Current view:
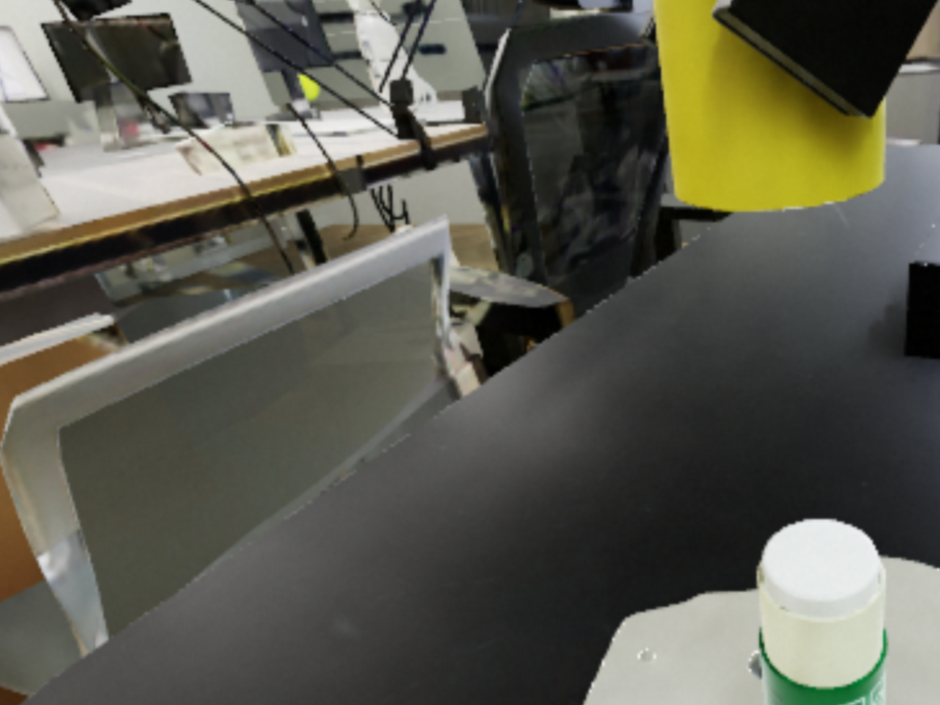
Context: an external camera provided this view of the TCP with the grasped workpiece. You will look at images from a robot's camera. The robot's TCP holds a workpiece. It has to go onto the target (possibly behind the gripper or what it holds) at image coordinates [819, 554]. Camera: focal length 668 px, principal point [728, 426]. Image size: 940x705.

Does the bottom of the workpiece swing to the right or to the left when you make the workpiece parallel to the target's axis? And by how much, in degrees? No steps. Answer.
0°
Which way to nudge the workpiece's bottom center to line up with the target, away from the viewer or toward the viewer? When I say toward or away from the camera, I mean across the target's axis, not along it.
Away
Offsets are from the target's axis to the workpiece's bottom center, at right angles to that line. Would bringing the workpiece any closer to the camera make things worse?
Yes
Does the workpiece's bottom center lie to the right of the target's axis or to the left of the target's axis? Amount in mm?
Left, 4.8 mm
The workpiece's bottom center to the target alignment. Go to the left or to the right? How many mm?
Right, 4.8 mm
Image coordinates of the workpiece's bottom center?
[777, 185]
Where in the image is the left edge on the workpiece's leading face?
[676, 192]
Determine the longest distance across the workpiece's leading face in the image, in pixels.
208 px
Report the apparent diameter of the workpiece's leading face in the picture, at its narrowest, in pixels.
46 px
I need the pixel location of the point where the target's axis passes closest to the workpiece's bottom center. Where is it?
[809, 180]
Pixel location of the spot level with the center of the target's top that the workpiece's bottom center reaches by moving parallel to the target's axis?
[797, 559]
